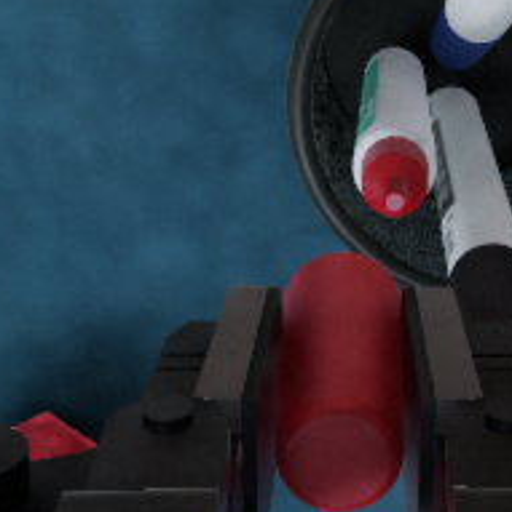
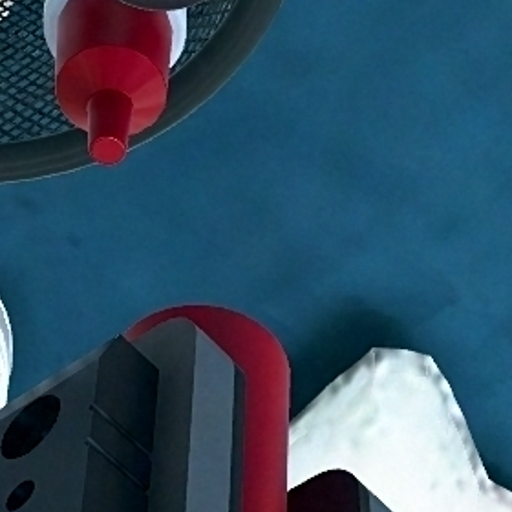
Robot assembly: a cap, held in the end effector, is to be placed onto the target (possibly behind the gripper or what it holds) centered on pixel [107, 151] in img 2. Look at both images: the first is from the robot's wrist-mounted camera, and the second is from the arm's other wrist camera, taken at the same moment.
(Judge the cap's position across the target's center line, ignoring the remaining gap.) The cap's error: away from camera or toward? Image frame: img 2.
Away from the camera.
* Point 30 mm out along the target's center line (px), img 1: (402, 259)
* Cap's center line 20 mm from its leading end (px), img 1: (341, 366)
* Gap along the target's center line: 33.0 mm
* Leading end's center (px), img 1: (342, 306)
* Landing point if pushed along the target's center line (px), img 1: (343, 236)
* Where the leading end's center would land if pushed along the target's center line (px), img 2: (206, 174)
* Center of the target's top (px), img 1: (395, 202)
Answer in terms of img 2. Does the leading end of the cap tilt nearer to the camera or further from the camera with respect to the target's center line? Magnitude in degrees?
1° further
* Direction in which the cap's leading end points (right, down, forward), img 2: [-0.05, -0.67, 0.74]
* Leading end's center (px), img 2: (198, 374)
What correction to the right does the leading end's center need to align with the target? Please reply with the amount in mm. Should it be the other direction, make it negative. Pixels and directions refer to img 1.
+9.3
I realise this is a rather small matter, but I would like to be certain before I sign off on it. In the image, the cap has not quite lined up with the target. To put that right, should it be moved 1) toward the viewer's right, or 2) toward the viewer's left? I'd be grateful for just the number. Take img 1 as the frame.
1
